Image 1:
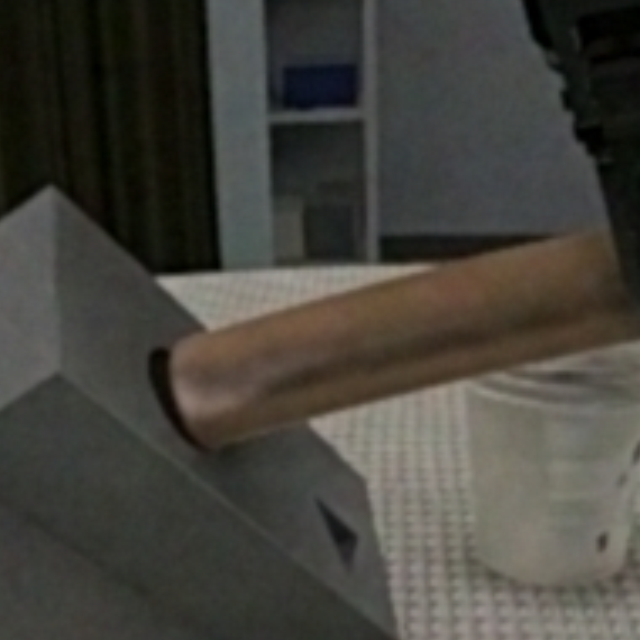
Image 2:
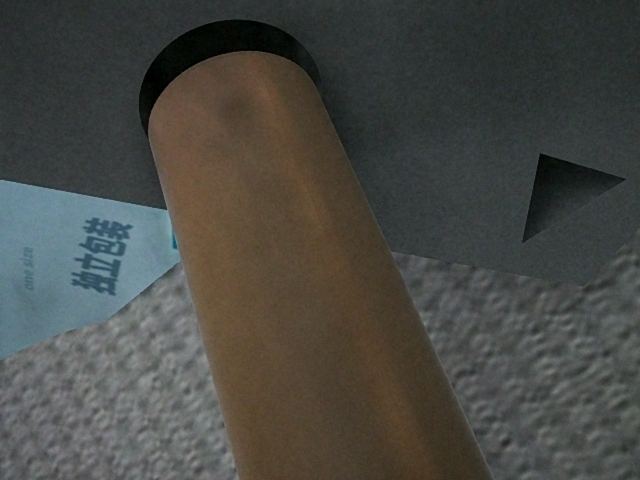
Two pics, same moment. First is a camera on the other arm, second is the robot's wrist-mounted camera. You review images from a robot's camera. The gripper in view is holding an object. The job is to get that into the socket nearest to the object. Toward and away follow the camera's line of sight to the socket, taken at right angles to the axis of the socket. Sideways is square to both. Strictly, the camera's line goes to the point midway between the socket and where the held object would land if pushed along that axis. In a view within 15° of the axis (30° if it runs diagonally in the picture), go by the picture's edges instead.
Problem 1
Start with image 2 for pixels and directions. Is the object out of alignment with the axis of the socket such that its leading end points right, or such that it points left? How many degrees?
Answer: 3° left
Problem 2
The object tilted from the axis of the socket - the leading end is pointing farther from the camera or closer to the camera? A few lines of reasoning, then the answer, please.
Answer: Leading end at (233, 115)
50 mm back along its center line: (329, 384)
If it were straight, that would be at (302, 352)
The difference has a component of 46.4 px farther from the camera
At about 4.55 px/mm, that's 46.4 / 4.55 = 10.2 mm
Its rear end leans asin(10.2 / 50) = 12° that way, so its leading end points closer to the camera
So: Closer
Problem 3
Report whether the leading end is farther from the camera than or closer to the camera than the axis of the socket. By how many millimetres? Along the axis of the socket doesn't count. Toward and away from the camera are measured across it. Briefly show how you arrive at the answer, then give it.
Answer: Image 2: leading end at (233, 115), socket at (233, 105)
Image 1: leading end at (193, 395), socket at (184, 400)
Let g be the gap along the axis, d the offset away from image 2's camera, and s the offset to the right in image 2
s ≈ -0.4 mm
In image 2 it looks 1.5 mm out along the axis: 0.56 g + 0.83 d = 1.5
In image 1 it looks 2.5 mm out along the axis: 0.93 g - 0.08 d + 0.36 s = 2.5
Solving: g = 2.8 mm, d = -0.1 mm
So: 0.1 mm closer
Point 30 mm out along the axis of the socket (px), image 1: (285, 344)
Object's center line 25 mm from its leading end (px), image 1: (285, 367)
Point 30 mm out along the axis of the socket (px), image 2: (267, 223)
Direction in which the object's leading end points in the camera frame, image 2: [-0.31, -0.79, 0.52]
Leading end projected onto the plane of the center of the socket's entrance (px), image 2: (230, 105)
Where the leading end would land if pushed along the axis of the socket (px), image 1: (183, 400)
